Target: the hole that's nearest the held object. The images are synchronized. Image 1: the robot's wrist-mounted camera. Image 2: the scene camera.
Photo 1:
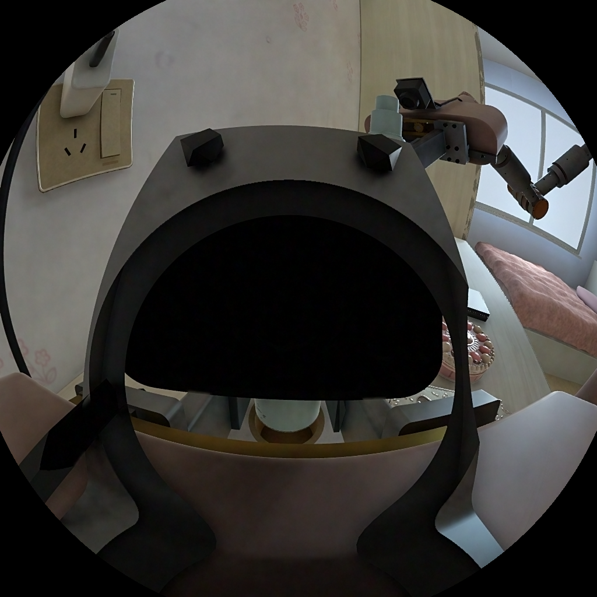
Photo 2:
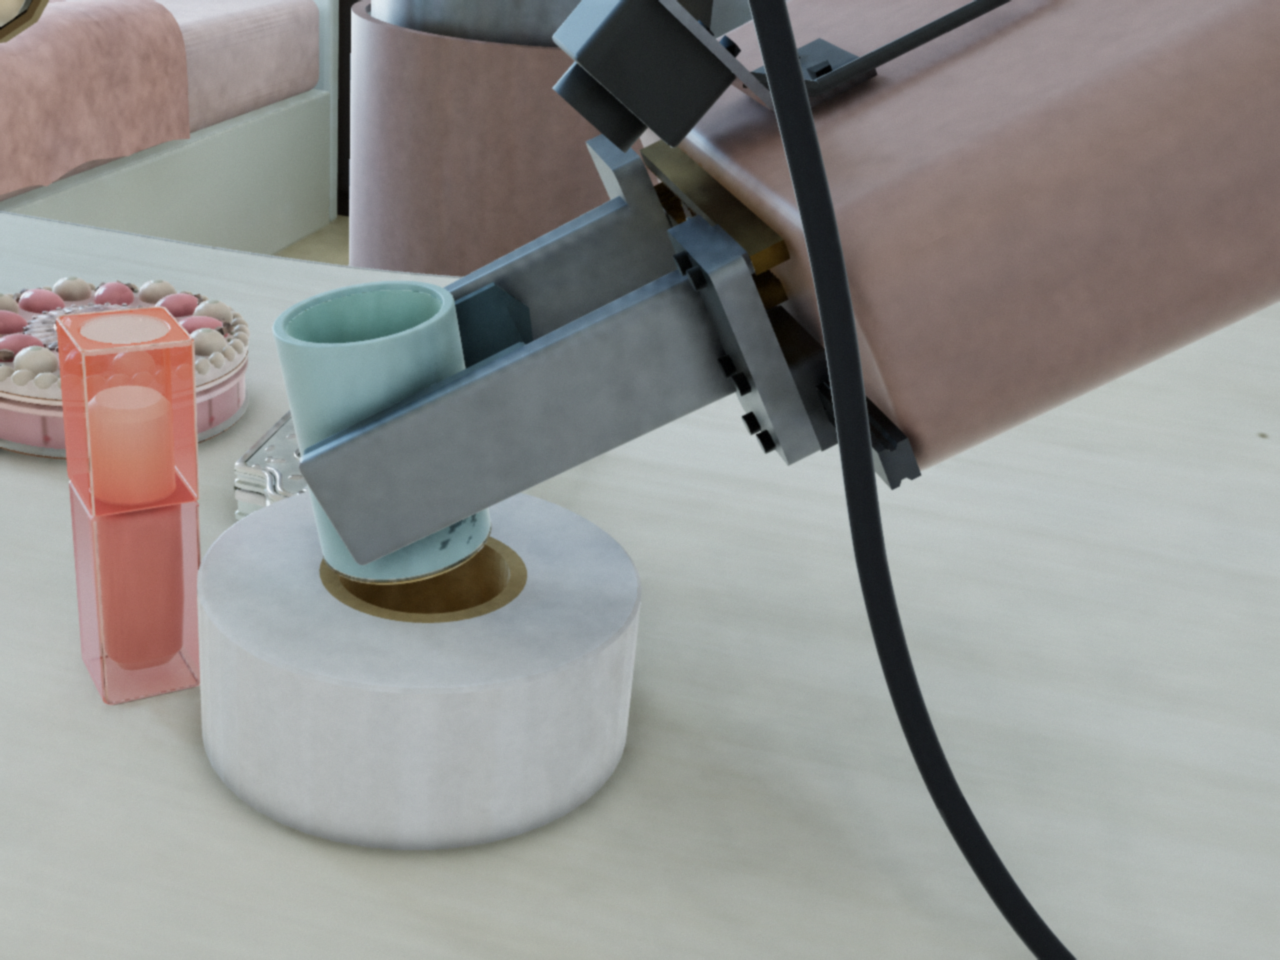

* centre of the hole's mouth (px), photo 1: (286, 418)
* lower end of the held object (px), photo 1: (287, 408)
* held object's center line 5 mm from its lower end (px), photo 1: (287, 402)
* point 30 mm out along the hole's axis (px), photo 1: (286, 387)
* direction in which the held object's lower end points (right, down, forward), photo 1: [-0.04, 0.93, 0.36]
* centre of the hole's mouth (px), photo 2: (424, 570)
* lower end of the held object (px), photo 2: (408, 543)
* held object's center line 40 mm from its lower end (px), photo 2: (371, 351)
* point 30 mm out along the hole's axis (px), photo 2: (429, 428)
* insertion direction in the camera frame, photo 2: [-0.09, 0.90, 0.42]
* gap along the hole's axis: 5.8 mm
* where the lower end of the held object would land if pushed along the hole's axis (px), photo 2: (407, 569)
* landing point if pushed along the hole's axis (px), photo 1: (287, 413)
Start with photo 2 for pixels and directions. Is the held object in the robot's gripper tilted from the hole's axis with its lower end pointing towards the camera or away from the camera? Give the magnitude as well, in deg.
away, 1 degree
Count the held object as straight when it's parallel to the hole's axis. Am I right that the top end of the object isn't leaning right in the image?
Yes
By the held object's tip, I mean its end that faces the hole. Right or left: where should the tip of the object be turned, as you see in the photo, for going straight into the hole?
left
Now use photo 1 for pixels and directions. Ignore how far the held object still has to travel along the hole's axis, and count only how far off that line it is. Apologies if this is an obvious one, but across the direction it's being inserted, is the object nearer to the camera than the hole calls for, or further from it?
further
